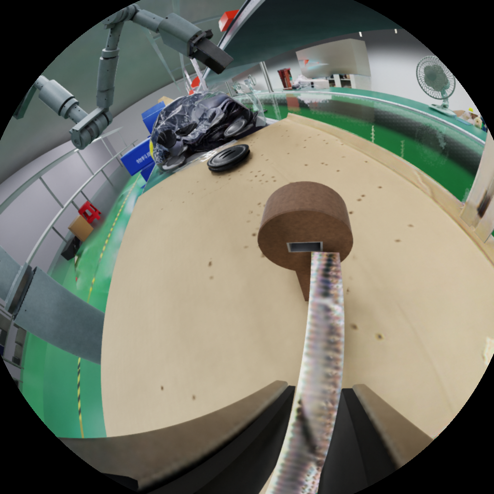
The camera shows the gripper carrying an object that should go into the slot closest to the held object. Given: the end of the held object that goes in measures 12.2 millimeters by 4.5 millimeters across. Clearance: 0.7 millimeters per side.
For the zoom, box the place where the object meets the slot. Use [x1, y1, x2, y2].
[230, 200, 390, 360]
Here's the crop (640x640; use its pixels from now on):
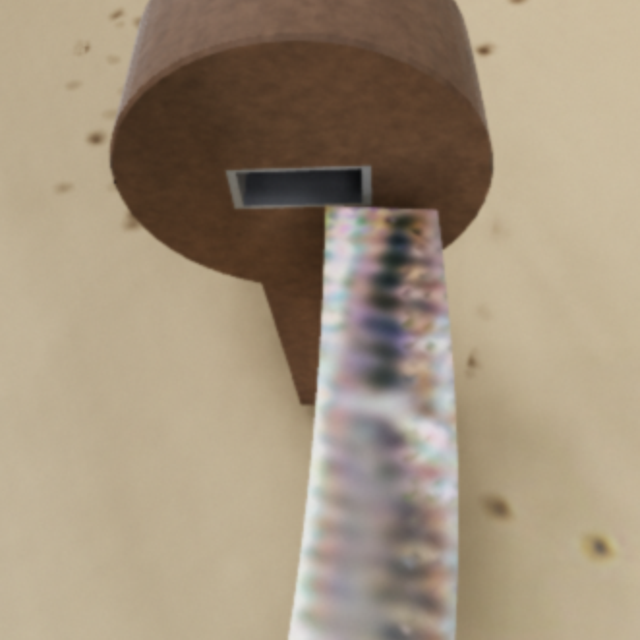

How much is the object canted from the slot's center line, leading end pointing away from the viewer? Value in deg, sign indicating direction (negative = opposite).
4.8

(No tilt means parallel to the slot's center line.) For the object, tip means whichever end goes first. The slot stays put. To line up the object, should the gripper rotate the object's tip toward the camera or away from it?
Rotate the tip 4.8° toward the camera.

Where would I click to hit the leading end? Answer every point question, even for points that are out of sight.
(381, 216)

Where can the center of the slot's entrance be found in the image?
(300, 188)

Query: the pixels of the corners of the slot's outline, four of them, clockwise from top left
(235, 172), (361, 168), (362, 203), (243, 206)

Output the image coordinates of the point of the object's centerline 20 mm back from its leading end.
(383, 383)

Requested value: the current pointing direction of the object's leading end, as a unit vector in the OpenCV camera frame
[0.24, -0.73, 0.64]

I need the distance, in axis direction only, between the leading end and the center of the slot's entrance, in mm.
2.5

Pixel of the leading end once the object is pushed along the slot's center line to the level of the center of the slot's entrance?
(381, 198)
